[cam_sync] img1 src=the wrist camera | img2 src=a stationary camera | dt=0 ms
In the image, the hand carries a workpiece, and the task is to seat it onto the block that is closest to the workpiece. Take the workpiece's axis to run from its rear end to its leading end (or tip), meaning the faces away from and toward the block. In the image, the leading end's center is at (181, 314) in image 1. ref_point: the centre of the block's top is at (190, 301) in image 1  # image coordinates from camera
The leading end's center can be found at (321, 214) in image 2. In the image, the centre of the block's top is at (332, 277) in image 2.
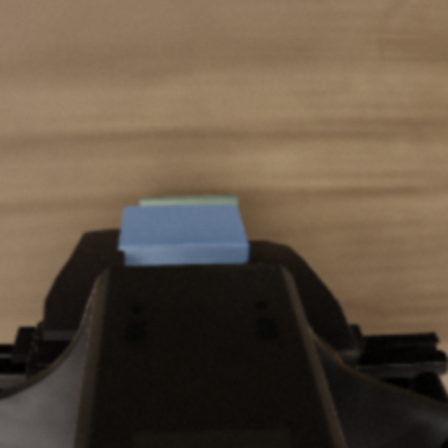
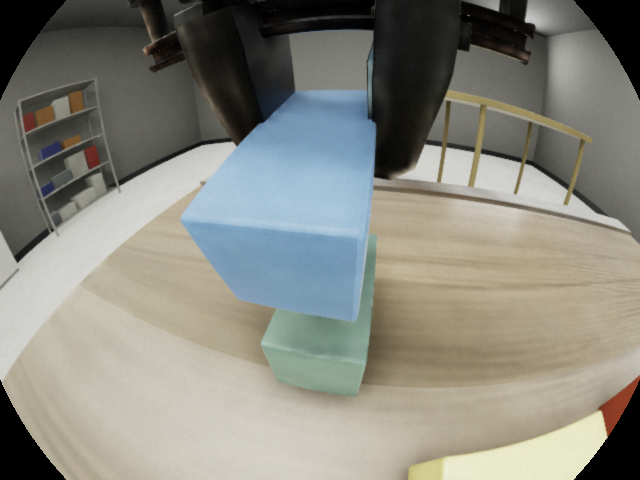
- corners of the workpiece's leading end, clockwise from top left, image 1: (123, 205), (237, 203), (231, 409), (132, 411)
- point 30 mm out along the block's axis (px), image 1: (194, 319)
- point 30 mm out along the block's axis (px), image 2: (331, 196)
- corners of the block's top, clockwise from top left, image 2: (312, 227), (377, 233), (367, 364), (257, 344)
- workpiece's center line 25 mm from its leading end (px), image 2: (312, 136)
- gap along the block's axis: 23.8 mm
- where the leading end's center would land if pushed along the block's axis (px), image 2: (323, 275)
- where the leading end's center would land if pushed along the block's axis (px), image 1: (180, 300)
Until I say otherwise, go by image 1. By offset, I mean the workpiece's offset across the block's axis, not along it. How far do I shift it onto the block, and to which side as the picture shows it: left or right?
3.2 mm to the right
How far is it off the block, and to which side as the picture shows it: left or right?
3.2 mm to the left
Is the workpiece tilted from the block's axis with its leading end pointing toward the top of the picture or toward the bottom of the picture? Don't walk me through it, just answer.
up
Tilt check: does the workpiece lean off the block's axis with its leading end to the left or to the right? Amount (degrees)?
left, 1°
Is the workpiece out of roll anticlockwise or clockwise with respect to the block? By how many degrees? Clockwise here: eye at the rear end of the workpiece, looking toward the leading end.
clockwise, 1°
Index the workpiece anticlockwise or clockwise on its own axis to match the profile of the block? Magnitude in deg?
anticlockwise, 1°
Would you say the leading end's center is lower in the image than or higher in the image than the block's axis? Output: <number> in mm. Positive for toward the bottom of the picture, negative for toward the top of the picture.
-0.2
